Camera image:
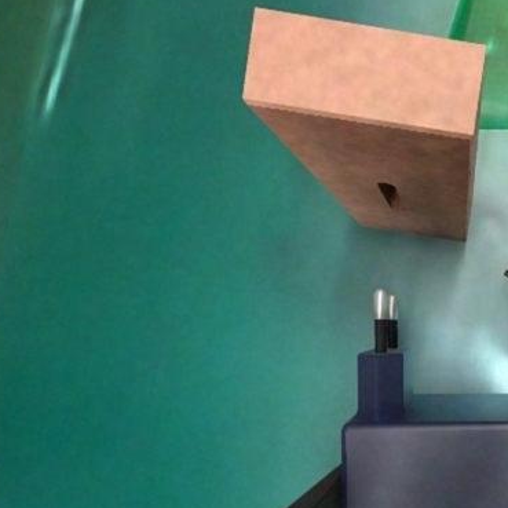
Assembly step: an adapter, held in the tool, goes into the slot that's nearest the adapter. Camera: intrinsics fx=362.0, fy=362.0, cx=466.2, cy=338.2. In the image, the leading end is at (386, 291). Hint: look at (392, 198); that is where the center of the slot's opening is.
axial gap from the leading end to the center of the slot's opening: 30.3 mm
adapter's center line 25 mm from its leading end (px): (387, 368)
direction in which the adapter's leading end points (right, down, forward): [0.00, -1.00, -0.04]
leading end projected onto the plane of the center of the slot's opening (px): (400, 197)
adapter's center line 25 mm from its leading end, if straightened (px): (375, 368)

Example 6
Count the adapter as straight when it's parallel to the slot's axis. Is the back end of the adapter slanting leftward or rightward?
It slants rightward.

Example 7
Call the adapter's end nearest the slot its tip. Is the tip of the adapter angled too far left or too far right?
Too far left
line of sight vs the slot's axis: 72°
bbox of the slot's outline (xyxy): [377, 182, 405, 210]

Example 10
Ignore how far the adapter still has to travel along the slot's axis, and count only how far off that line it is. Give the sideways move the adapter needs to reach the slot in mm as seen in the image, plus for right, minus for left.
-2.4 mm
